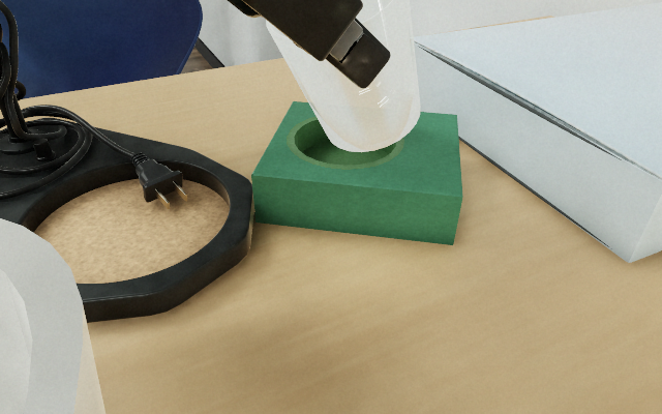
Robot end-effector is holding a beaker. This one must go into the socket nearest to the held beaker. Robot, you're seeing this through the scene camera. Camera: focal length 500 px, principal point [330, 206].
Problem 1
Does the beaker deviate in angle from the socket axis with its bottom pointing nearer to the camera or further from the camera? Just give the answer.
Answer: further

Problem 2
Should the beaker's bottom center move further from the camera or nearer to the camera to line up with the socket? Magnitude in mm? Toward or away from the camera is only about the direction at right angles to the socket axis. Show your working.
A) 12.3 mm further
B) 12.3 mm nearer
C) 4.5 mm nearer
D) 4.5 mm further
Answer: Bottom at [372, 117], socket at [345, 138]
Gap along the axis ≈ 17.7 mm
Pushed straight in, it lands at [370, 142]
Its miss has a component of 3.4 px nearer to the camera
Scale that way ≈ 0.75 px/mm
Offset = 3.4 / 0.75 = 4.5 mm
Final answer: D

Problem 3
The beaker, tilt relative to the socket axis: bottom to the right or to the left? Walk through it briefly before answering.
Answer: Bottom at [372, 117]
20 mm back along its center line: [364, 91]
If it were straight, that would be at [374, 86]
The difference has a component of 10.0 px to the left
At about 1.69 px/mm, that's 10.0 / 1.69 = 5.9 mm
Its tail end leans asin(5.9 / 20) = 17° that way, so its bottom points to the right
Final answer: right
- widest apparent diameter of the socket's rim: 102 px
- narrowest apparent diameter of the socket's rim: 49 px
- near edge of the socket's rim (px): [342, 165]
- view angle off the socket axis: 62°
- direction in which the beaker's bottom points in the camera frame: [0.30, 0.63, 0.72]
